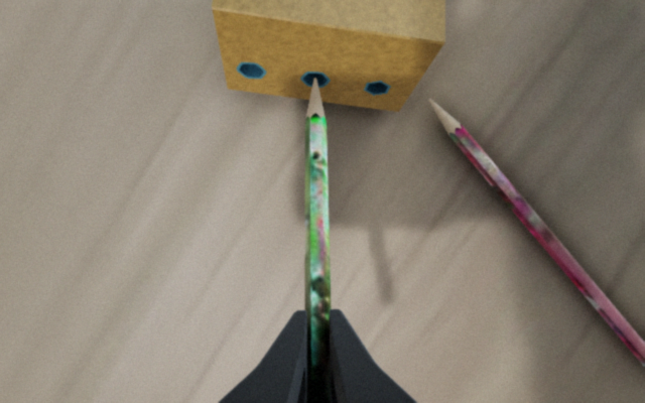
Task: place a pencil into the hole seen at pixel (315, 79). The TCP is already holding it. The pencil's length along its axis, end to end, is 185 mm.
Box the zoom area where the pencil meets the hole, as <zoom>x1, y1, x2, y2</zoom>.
<zoom>230, 0, 400, 170</zoom>
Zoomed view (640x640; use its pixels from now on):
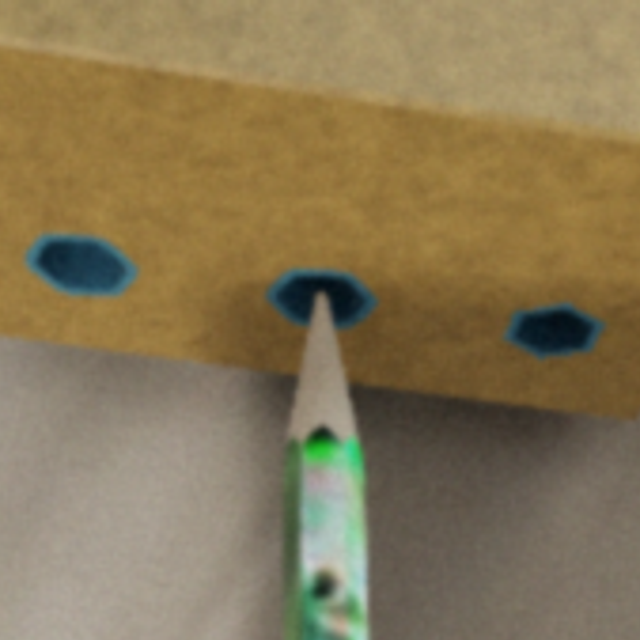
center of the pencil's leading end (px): (321, 295)
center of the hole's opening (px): (321, 299)
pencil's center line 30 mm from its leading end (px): (324, 557)
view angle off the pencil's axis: 50°
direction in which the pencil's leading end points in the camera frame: [-0.02, -0.92, 0.40]
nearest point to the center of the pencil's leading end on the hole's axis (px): (317, 344)
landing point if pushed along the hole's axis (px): (325, 248)

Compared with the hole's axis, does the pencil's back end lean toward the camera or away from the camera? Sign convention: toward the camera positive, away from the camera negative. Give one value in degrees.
9

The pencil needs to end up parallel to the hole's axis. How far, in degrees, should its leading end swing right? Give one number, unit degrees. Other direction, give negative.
5

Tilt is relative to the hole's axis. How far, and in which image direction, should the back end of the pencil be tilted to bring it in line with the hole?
5° to the left

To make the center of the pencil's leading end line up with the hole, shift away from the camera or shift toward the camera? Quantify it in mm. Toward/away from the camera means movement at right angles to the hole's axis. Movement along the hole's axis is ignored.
away, 9.3 mm

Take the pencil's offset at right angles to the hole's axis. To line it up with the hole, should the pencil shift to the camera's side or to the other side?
the other side
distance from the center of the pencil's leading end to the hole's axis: 9.3 mm
